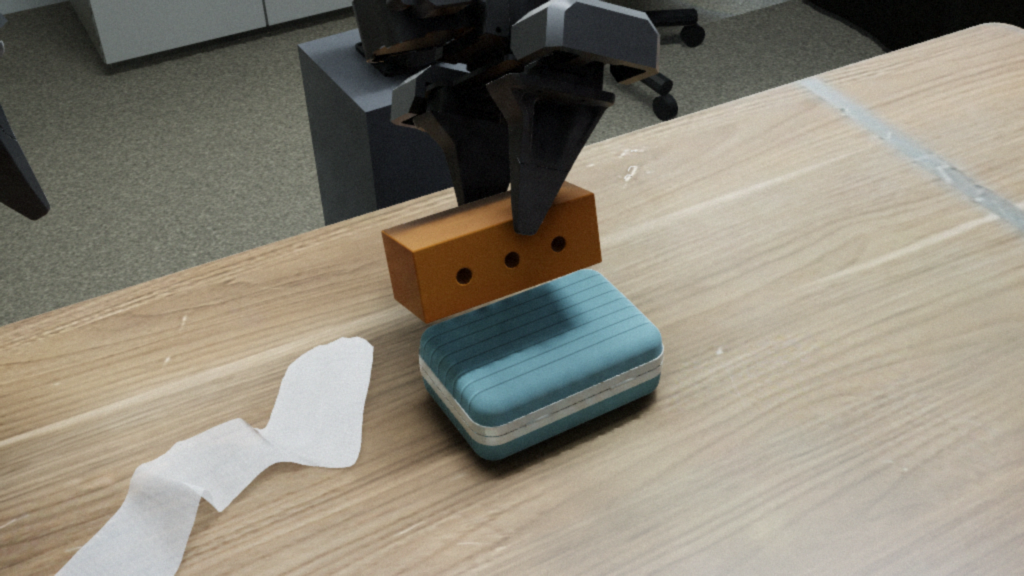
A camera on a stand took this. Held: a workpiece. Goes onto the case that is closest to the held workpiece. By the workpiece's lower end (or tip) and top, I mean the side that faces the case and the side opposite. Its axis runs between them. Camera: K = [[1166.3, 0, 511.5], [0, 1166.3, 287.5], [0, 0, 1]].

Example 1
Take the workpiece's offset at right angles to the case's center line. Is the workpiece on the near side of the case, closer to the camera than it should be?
No
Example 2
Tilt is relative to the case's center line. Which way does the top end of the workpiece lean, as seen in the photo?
Left
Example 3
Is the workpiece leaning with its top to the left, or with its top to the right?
Top to the left
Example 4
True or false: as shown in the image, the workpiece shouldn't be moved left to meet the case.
True
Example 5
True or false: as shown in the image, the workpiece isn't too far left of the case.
False
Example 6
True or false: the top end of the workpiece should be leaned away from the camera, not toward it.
False
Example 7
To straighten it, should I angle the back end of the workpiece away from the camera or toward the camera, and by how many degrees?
Toward the camera, 14 degrees
